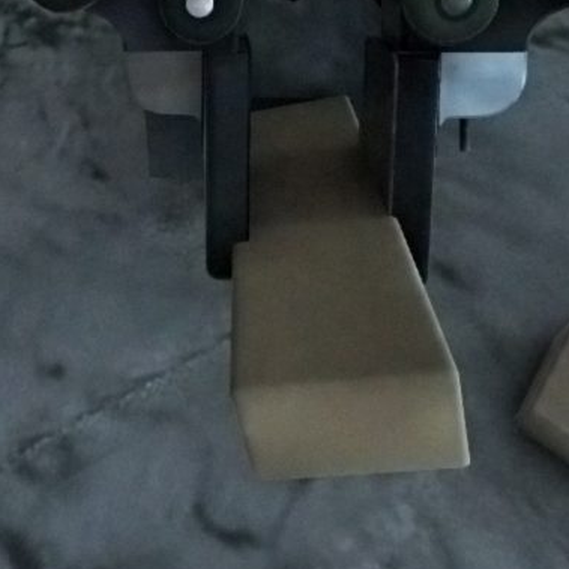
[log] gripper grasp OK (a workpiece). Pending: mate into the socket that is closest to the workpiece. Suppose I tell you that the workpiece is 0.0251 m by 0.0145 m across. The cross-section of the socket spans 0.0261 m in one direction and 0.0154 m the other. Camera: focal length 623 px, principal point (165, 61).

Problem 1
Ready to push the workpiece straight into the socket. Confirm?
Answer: No. Swing the workpiece's back end 6.4° to the left, pivoting on its leading end. Roll it 10.6° clockwise, as seen from its back end. Move the workpiece 1 mm to the left. Then push it straight in.

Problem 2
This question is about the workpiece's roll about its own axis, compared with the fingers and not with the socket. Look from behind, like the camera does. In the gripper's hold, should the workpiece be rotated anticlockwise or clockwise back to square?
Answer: It should be rotated clockwise by 11.9 degrees.

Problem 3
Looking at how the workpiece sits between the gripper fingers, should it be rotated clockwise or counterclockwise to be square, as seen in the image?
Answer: Clockwise
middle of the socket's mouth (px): (293, 129)
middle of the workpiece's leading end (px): (295, 132)
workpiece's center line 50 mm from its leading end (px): (322, 282)
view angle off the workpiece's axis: 27.1°
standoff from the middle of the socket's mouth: 2 mm
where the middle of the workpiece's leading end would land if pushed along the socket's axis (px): (296, 129)
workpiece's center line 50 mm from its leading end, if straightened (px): (285, 274)
